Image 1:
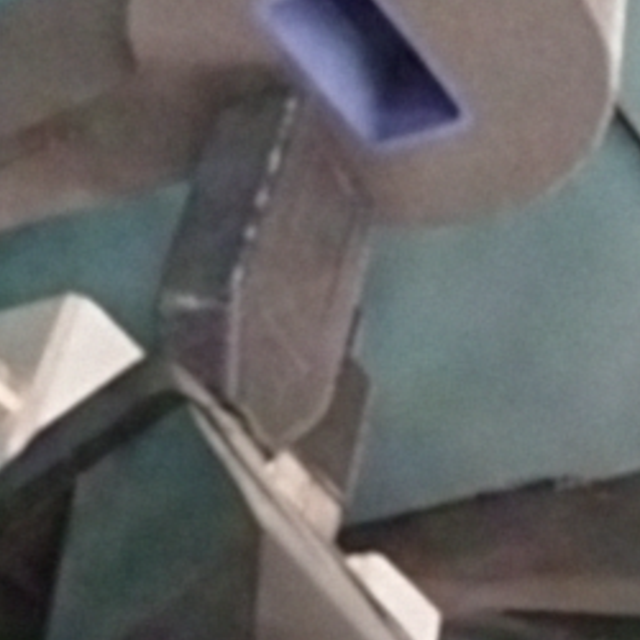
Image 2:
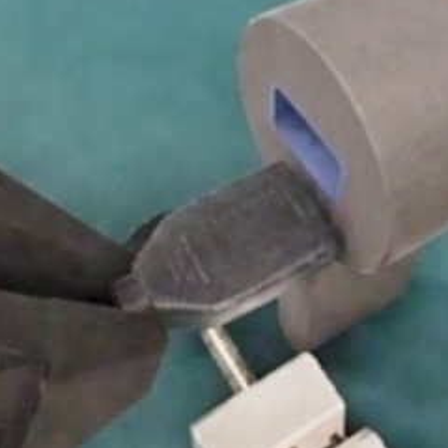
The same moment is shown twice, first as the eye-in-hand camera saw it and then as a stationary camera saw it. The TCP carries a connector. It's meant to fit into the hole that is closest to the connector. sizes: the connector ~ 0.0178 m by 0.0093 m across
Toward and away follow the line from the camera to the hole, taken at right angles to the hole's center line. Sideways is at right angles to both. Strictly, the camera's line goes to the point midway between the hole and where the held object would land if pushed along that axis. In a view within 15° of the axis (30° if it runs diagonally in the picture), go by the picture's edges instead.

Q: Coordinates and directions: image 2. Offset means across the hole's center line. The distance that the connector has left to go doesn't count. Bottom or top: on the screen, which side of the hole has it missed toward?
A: bottom
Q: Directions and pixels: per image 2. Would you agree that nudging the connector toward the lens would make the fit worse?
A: No
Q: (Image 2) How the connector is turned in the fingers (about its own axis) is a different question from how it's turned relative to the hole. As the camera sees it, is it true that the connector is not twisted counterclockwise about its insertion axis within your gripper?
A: Yes
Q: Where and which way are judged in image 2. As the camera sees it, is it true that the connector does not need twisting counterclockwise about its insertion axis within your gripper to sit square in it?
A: No
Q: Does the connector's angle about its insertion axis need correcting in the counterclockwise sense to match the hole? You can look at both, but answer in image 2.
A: Yes.
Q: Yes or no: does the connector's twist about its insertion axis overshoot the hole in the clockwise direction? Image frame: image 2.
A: Yes
